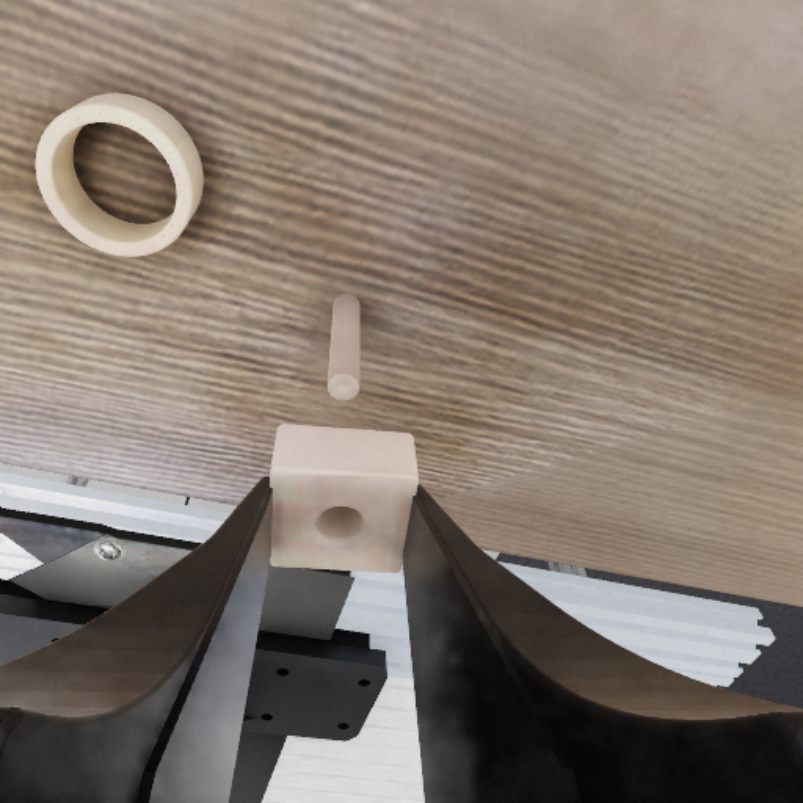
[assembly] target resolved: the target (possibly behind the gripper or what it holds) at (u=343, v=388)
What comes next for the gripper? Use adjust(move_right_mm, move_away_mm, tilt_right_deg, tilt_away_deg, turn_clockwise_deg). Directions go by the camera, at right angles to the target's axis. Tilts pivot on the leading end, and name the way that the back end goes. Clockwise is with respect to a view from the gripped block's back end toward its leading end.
adjust(-0.4, -3.8, 0, 1, 0)
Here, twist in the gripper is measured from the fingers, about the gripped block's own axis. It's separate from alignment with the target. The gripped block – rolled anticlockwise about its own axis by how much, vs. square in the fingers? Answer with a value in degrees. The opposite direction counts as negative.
-1
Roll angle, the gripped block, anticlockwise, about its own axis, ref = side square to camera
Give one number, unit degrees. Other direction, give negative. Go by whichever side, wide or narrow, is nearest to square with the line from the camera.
-4
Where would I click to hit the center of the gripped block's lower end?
(341, 477)
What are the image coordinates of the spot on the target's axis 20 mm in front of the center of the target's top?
(341, 433)
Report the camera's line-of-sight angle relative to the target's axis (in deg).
34°
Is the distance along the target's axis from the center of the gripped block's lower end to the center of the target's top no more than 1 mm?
No
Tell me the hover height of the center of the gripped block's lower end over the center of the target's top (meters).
0.0318 m
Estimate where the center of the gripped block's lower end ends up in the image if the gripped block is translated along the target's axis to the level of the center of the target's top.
(344, 399)
